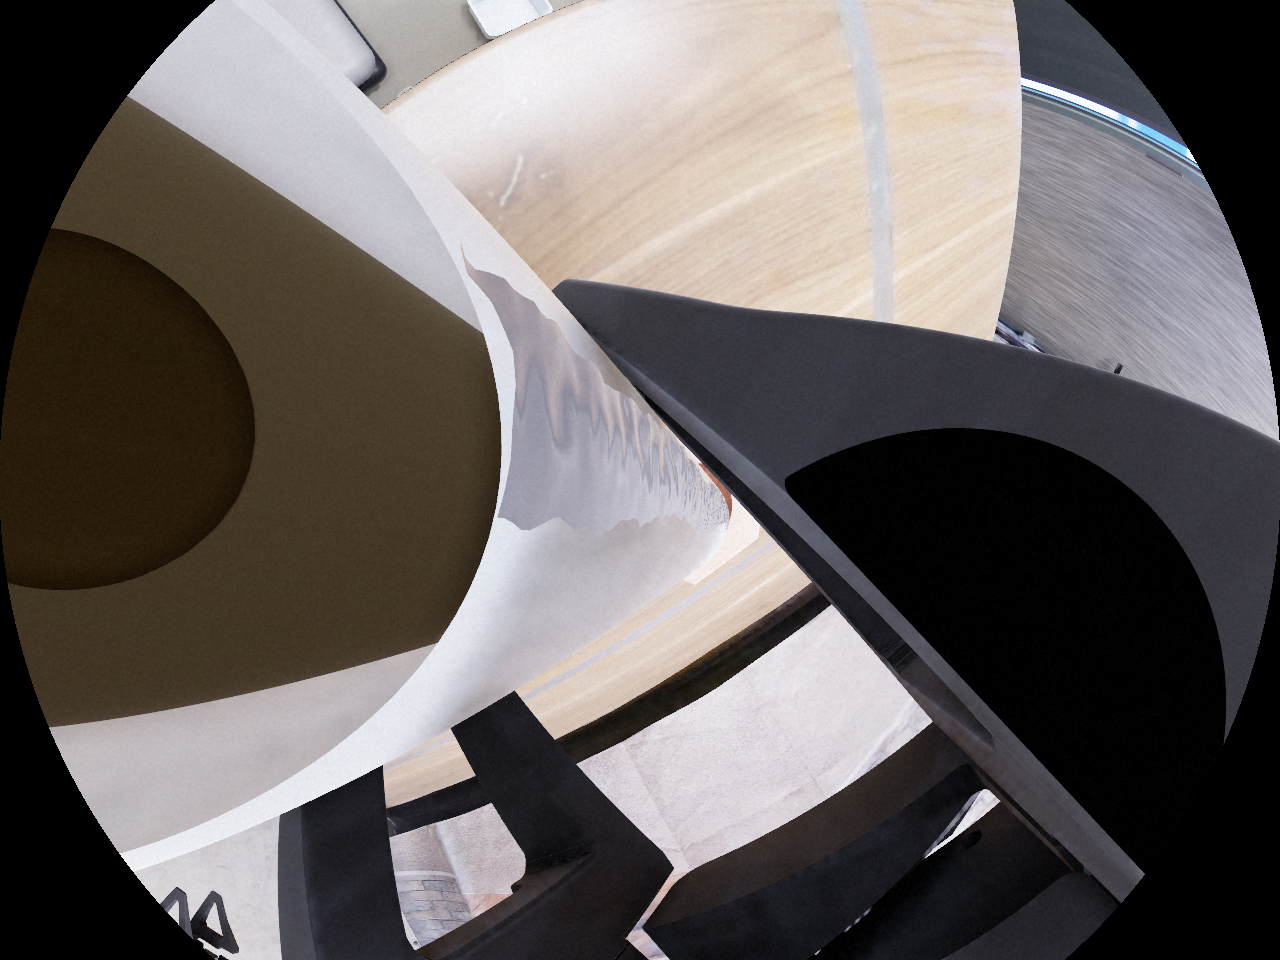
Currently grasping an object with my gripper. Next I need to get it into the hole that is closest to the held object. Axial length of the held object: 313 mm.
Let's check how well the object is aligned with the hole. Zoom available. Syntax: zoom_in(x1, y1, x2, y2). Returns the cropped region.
zoom_in(460, 300, 870, 710)
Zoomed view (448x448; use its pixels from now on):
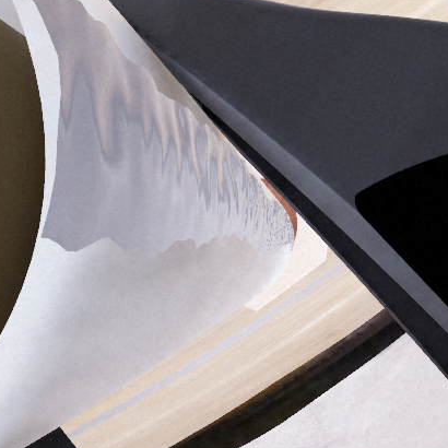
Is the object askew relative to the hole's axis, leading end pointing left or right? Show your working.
Leading end at (236, 240)
50 mm back along its center line: (208, 237)
If it were straight, that would be at (203, 254)
The difference has a component of 5.1 px right
At about 3.19 px/mm, that's 5.1 / 3.19 = 1.6 mm
Its tail end leans asin(1.6 / 50) = 2° that way, so its leading end points left
So: Left
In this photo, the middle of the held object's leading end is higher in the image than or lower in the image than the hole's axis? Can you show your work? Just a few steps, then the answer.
Leading end at (236, 240), hole at (245, 226)
Gap along the axis ≈ 28.2 mm
Pushed straight in, it lands at (248, 235)
Its miss has a component of 8.9 px down in the image
Scale that way ≈ 2.17 px/mm
Offset = 8.9 / 2.17 = 4.1 mm
So: Lower
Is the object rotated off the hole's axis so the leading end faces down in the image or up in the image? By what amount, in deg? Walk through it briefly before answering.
Leading end at (236, 240)
50 mm back along its center line: (208, 237)
If it were straight, that would be at (203, 254)
The difference has a component of 17.6 px up in the image
At about 3.29 px/mm, that's 17.6 / 3.29 = 5.3 mm
Its tail end leans asin(5.3 / 50) = 6° that way, so its leading end points down in the image
So: Down, 6°
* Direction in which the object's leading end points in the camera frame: [0.25, 0.11, 0.96]
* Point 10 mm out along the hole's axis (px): (240, 227)
